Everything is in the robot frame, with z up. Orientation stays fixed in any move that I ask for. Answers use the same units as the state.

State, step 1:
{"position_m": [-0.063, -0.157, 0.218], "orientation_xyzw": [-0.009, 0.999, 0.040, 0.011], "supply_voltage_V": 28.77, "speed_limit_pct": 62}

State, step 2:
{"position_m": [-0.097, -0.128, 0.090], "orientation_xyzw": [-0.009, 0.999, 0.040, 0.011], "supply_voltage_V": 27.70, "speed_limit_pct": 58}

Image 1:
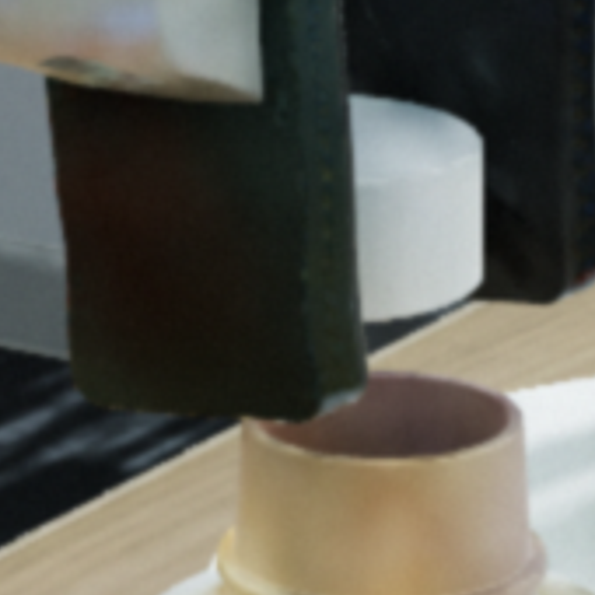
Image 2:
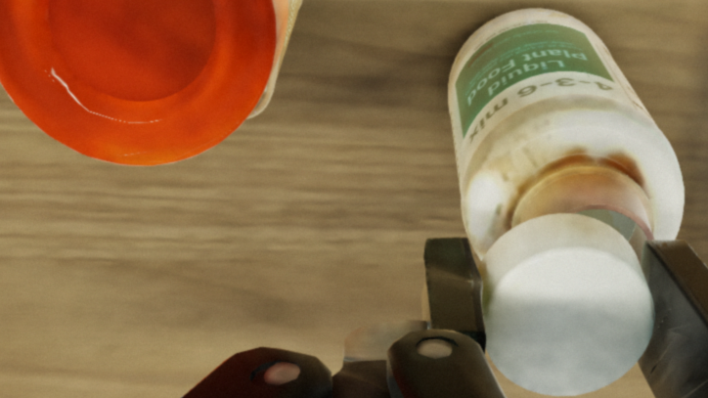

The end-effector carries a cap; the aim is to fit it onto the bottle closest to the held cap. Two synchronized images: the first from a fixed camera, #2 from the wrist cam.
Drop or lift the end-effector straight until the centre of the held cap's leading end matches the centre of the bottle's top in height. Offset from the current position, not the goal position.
[0.000, 0.000, -0.013]
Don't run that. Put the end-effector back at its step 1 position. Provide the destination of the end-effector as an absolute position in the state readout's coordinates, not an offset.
[-0.063, -0.157, 0.218]
